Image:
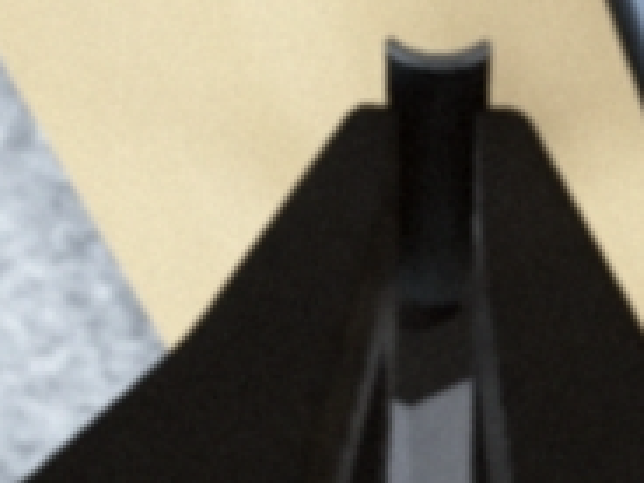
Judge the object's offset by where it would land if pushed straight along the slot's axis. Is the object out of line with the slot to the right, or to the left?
right
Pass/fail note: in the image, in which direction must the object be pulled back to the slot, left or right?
Left
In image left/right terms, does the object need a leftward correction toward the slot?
Yes
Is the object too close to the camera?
Yes.
